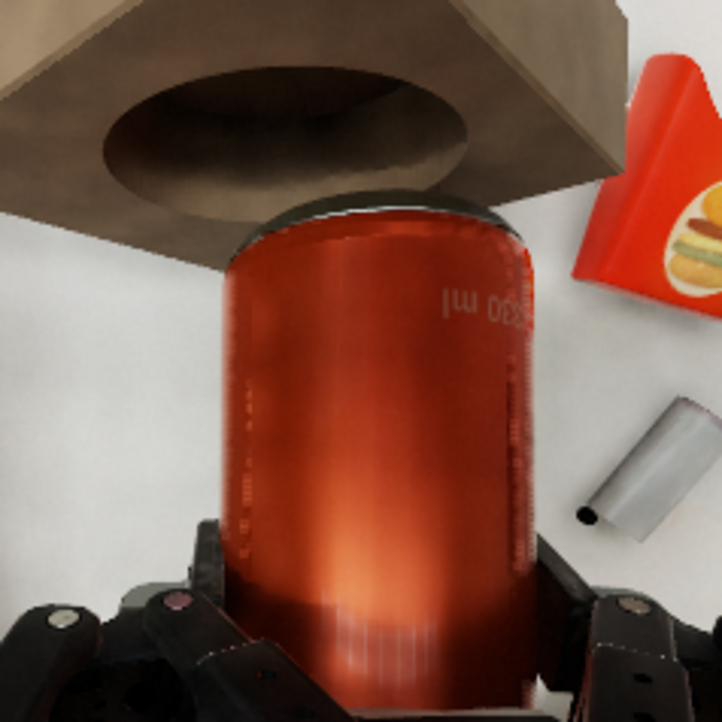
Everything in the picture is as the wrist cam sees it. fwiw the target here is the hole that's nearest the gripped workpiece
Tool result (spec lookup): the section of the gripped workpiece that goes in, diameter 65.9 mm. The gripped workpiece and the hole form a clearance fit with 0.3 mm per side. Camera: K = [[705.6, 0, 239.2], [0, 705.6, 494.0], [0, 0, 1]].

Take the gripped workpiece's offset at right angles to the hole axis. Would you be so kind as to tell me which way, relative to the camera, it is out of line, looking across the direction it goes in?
Away from the camera

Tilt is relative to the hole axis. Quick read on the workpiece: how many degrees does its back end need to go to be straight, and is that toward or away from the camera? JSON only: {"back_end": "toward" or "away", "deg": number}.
{"back_end": "away", "deg": 4}

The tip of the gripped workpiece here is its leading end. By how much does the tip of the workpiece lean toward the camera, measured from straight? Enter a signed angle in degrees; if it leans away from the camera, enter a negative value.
-4°
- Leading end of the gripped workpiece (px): [371, 241]
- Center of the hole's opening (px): [282, 163]
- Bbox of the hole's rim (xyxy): [104, 65, 467, 222]
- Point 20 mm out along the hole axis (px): [282, 271]
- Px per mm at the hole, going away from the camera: 2.2

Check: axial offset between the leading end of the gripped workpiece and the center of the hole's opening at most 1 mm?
No
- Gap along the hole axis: 8.0 mm
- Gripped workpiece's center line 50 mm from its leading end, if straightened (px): [370, 469]
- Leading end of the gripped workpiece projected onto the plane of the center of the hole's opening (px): [371, 204]
